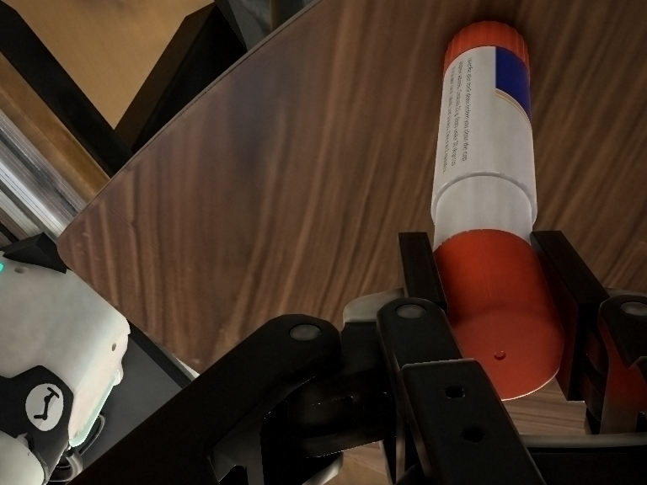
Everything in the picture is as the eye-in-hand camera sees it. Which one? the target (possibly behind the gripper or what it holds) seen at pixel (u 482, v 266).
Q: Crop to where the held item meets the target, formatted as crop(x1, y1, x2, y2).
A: crop(390, 220, 610, 440)
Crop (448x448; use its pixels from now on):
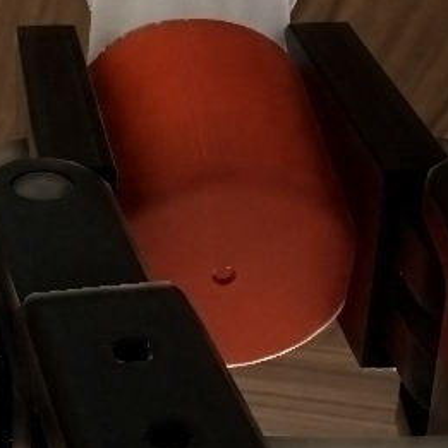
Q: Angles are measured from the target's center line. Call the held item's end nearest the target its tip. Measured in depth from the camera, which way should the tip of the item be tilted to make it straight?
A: Toward the camera
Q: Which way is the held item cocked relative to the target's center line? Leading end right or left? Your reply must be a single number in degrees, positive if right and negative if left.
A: -9
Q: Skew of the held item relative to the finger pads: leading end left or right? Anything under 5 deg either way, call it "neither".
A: neither
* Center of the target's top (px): (187, 94)
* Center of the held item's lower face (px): (185, 117)
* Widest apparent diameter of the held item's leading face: 244 px
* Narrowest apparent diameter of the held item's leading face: 188 px
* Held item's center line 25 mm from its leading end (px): (222, 270)
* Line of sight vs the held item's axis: 38 deg
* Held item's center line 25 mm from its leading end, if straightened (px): (182, 296)
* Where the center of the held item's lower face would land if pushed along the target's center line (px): (185, 92)
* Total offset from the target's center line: 0.4 mm
